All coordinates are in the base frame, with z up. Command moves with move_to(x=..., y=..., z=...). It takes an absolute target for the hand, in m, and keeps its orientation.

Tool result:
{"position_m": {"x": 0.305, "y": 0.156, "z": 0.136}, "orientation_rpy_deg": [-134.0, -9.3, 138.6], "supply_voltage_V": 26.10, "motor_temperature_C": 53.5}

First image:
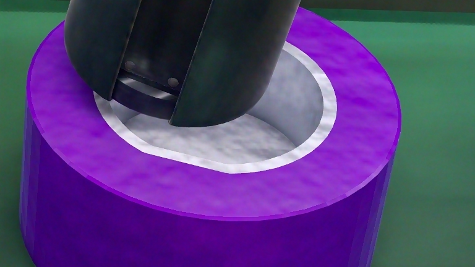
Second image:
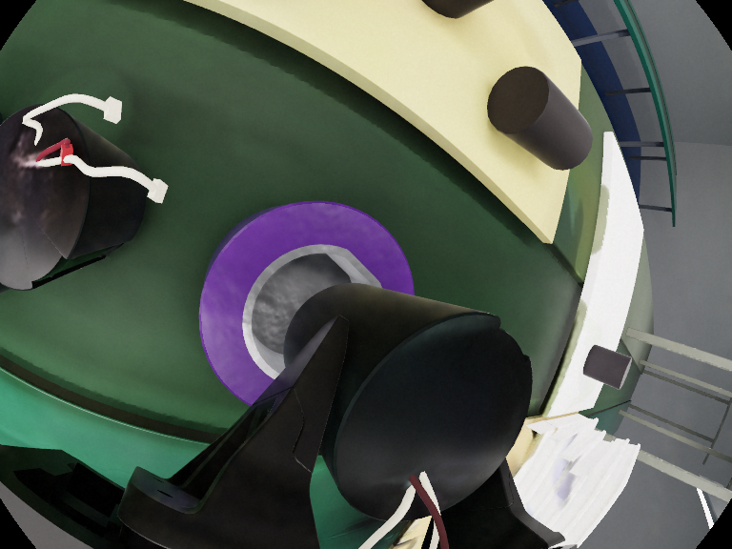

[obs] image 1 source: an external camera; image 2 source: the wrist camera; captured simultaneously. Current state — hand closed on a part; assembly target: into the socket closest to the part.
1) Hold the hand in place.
move_to(x=0.305, y=0.156, z=0.136)

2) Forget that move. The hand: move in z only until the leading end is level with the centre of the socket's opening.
move_to(x=0.305, y=0.156, z=0.126)
